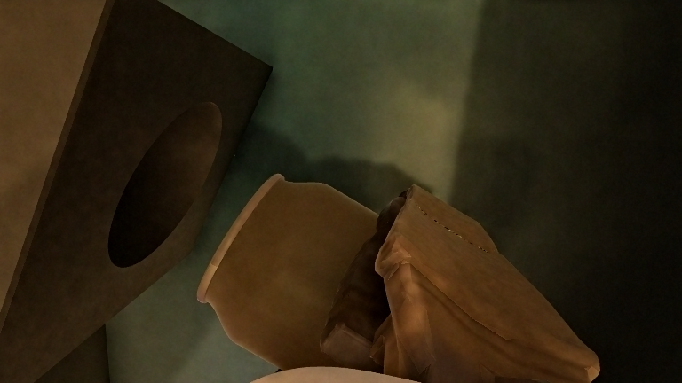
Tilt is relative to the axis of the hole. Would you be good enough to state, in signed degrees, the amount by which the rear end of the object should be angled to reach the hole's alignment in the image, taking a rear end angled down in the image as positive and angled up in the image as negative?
-4.0°
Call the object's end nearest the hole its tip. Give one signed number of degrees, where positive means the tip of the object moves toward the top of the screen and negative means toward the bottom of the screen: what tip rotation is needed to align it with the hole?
-4.0
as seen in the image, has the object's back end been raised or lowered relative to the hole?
it's been lowered.
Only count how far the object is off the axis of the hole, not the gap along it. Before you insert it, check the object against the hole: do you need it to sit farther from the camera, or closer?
Closer
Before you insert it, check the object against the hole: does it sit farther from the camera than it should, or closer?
Farther
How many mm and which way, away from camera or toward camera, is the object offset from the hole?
3 mm away from the camera.
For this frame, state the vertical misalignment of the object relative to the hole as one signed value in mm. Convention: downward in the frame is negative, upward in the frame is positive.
-6 mm
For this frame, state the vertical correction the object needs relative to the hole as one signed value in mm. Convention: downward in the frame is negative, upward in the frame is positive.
+6 mm
